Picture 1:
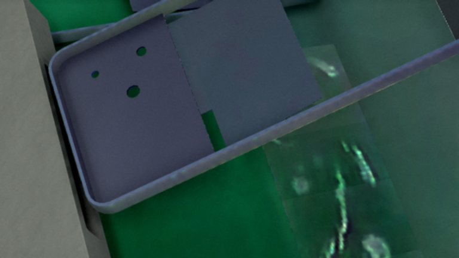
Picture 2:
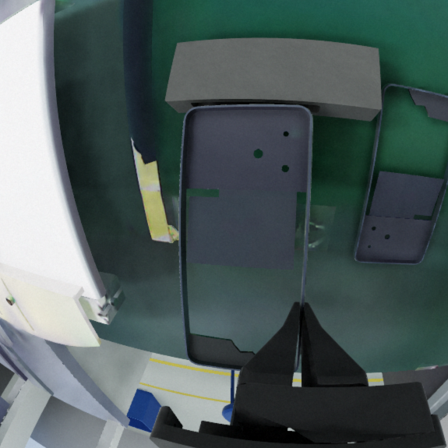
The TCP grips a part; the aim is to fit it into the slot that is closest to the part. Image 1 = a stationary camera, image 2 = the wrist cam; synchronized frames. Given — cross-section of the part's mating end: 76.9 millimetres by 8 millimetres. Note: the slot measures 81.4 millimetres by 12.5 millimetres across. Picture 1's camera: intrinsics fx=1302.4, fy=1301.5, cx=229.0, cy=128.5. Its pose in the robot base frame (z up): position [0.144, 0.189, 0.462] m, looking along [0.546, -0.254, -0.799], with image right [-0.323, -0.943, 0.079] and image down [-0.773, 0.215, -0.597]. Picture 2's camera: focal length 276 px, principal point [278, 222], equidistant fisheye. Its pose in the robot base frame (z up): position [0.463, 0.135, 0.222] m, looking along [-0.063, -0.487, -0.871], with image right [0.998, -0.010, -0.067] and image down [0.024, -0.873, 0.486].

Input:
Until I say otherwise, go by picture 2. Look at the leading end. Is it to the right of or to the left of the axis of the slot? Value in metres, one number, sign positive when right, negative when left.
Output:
-0.0041
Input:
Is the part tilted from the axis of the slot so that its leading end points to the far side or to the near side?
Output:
near side
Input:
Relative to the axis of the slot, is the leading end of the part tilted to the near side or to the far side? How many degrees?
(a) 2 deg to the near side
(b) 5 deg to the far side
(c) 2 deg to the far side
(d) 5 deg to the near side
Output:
a
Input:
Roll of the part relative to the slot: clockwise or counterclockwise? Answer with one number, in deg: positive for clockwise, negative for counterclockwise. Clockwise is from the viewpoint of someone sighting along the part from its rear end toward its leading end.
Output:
-1
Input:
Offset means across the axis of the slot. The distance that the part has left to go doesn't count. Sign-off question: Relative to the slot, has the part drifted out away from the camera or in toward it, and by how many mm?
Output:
In toward the camera, 10.1 mm
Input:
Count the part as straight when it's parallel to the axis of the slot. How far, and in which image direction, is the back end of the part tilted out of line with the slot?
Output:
2° to the right
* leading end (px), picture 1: [69, 136]
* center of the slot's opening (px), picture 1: [71, 148]
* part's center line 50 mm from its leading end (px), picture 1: [186, 80]
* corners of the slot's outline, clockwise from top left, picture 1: [43, 62], [58, 76], [101, 241], [86, 228]
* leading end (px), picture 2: [247, 105]
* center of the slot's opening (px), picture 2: [254, 105]
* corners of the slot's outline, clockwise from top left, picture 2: [189, 102], [320, 105], [318, 112], [196, 109]
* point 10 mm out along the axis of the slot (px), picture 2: [252, 120]
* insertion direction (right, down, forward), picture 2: [0.07, -1.00, -0.03]
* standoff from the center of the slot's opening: 0.0042 m
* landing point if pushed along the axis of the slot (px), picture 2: [248, 99]
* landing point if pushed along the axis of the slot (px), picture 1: [59, 141]
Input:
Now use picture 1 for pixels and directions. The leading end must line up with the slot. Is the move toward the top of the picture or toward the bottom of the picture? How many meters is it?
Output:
down, 0.0046 m
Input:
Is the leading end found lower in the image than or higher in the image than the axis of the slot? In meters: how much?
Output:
higher, 0.0046 m
